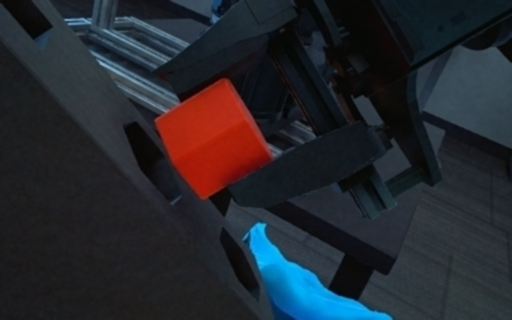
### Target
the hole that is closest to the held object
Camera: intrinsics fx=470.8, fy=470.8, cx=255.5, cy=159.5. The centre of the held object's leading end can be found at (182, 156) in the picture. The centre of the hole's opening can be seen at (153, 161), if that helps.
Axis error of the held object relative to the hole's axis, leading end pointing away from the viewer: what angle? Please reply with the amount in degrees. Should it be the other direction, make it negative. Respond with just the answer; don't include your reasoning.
1
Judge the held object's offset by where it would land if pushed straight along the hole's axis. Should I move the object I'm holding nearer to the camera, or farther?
I should move it farther.
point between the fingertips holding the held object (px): (195, 148)
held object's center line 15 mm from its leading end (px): (220, 134)
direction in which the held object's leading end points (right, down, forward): [-0.86, 0.50, 0.10]
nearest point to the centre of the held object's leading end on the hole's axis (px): (178, 146)
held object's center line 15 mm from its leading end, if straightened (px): (220, 134)
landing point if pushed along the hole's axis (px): (157, 171)
